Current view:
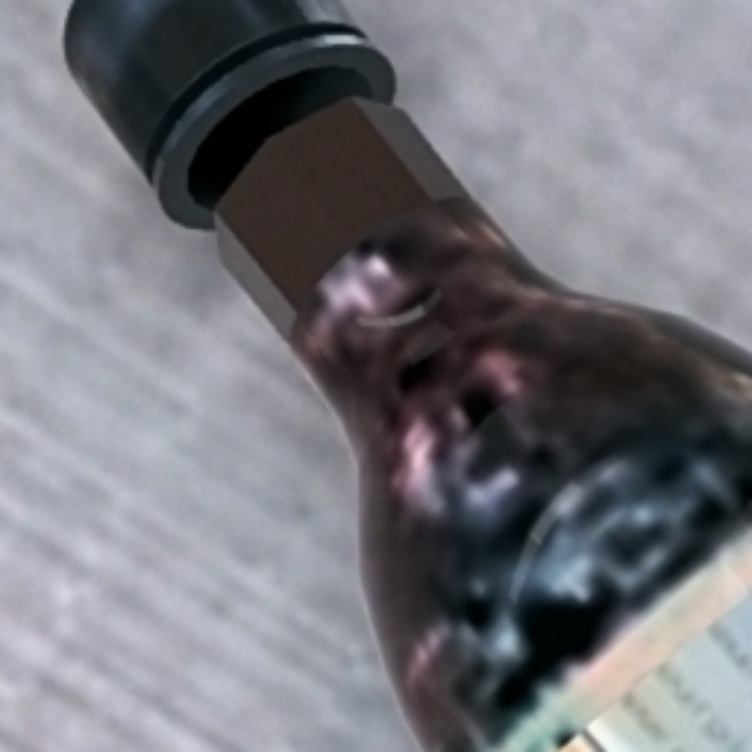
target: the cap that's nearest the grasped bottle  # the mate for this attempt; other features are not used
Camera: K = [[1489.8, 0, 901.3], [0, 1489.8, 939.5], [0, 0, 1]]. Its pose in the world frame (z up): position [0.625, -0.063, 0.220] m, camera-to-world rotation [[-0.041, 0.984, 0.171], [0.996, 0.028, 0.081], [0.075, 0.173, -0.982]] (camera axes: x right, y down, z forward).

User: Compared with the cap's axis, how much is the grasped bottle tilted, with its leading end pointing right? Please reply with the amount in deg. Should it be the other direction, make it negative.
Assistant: -4

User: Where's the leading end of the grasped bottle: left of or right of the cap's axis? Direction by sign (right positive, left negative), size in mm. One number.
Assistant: -0.1

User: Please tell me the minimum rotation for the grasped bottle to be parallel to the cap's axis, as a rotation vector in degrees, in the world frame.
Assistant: [-1, 1, -4]

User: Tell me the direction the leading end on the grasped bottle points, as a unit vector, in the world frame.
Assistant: [-0.76, -0.65, -0.03]

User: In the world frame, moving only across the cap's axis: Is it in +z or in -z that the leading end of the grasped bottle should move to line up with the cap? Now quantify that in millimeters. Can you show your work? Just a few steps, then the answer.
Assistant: Move right ≈ 0.1 mm, along [-0.60, 0.80, -0.07]
Move away from the camera ≈ 14.4 mm, along [0.05, -0.05, -1.00]
z: 0.1 × -0.07 + 14.4 × -1.0 = -14.4 mm
Final answer: 14.4 mm -z

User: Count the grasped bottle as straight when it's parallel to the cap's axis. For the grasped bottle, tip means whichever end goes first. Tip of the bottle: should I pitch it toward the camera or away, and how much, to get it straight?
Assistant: Toward, 2°

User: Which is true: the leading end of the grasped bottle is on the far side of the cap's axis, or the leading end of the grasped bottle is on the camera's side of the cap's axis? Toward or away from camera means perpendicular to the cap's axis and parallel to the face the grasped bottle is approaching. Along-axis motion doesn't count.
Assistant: Camera's side

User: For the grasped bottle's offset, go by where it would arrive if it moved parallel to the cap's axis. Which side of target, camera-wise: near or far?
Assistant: Near.

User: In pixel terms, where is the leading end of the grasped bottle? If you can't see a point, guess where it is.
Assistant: [310, 184]

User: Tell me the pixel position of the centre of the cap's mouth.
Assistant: [281, 141]

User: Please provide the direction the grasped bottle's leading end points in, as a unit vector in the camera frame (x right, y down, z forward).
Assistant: [-0.62, -0.77, -0.15]

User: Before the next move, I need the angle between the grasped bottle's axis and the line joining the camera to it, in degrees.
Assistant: 66

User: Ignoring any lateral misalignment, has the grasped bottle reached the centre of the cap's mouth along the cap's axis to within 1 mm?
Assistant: No

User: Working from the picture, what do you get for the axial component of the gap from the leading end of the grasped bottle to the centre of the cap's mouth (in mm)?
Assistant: 11.4

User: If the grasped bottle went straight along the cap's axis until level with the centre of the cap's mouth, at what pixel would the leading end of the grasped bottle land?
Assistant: [242, 87]

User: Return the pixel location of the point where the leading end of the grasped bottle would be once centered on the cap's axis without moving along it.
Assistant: [343, 230]
